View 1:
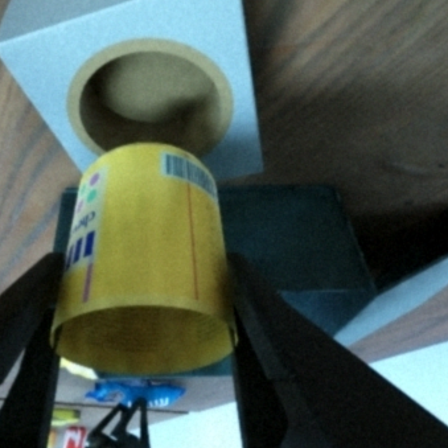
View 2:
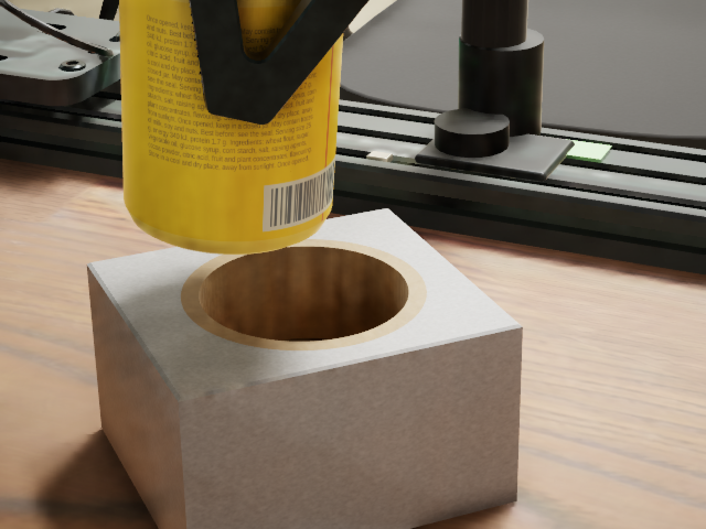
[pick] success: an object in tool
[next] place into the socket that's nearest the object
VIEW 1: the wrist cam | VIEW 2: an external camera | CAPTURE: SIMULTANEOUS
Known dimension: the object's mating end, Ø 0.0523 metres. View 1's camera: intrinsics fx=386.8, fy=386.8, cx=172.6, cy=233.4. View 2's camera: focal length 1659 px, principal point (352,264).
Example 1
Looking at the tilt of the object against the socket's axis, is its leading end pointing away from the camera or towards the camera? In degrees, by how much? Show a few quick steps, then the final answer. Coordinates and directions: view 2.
Leading end at (228,218)
20 mm back along its center line: (229,141)
If it were straight, that would be at (224,141)
The difference has a component of 0.3 px away from the camera
At about 1.51 px/mm, that's 0.3 / 1.51 = 0.2 mm
Its tail end leans asin(0.2 / 20) = 1° that way, so its leading end points towards the camera
Answer: 1° towards
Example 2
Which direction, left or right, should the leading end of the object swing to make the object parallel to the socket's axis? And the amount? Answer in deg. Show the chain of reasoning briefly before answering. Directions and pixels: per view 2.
Leading end at (228,218)
20 mm back along its center line: (229,141)
If it were straight, that would be at (224,141)
The difference has a component of 5.5 px right
At about 4.21 px/mm, that's 5.5 / 4.21 = 1.3 mm
Its tail end leans asin(1.3 / 20) = 4° that way, so its leading end points left
Answer: 4° right
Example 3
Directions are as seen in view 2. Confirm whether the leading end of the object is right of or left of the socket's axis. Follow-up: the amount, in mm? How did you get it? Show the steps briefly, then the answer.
Leading end at (228,218), socket at (303,291)
Gap along the axis ≈ 20.3 mm
Pushed straight in, it lands at (231,293)
Its miss has a component of 72.0 px left
Scale that way ≈ 4.03 px/mm
Offset = 72.0 / 4.03 = 17.9 mm
Answer: 17.9 mm left
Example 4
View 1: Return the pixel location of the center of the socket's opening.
(150,116)
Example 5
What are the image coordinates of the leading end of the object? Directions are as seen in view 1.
(148,187)
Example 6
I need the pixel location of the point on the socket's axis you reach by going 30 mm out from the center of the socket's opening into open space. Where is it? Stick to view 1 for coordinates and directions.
(150,175)
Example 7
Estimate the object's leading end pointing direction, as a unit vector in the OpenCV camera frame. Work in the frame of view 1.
[-0.02, -0.80, 0.61]
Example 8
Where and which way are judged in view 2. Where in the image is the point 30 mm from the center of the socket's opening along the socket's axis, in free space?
(300,179)
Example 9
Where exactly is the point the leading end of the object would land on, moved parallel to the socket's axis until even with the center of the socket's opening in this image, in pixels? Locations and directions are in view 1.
(148,150)
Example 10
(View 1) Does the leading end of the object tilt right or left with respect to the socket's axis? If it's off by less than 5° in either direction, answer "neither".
neither
